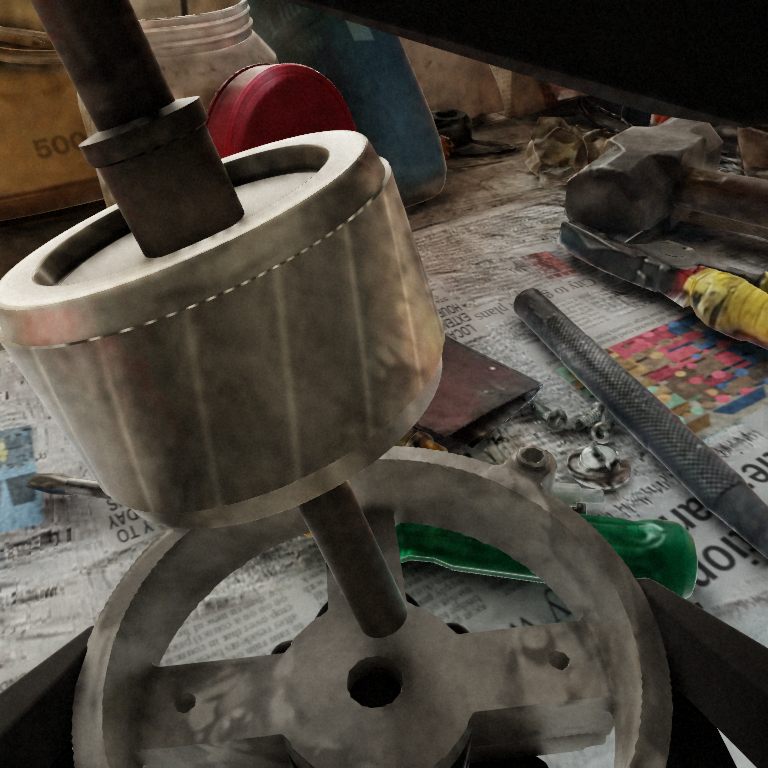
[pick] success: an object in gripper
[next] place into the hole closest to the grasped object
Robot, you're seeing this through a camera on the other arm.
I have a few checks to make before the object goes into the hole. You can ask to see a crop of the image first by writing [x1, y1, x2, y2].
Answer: [230, 470, 490, 730]
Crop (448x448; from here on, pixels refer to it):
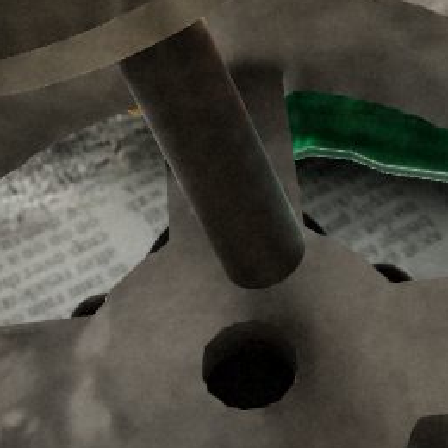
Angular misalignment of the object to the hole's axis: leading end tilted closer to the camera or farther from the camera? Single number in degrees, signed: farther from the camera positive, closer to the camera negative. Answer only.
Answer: -6
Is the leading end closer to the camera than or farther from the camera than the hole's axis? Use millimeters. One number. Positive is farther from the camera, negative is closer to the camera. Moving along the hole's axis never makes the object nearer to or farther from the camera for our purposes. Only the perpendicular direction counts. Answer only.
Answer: 7.9
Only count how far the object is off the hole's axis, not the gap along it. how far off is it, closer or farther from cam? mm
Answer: farther, 7.9 mm
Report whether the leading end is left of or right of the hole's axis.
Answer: right
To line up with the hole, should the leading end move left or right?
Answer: left
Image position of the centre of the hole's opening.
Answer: [249, 363]
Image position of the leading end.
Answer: [264, 253]
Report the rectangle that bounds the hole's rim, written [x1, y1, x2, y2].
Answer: [202, 322, 296, 408]
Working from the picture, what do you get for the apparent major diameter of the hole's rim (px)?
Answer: 94
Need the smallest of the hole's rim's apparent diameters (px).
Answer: 85
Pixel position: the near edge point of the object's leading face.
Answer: [266, 288]
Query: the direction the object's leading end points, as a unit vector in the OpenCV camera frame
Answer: [0.32, 0.81, 0.49]
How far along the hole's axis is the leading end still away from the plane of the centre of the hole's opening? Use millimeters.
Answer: 4.5 mm
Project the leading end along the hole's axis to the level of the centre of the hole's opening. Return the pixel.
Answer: [266, 283]
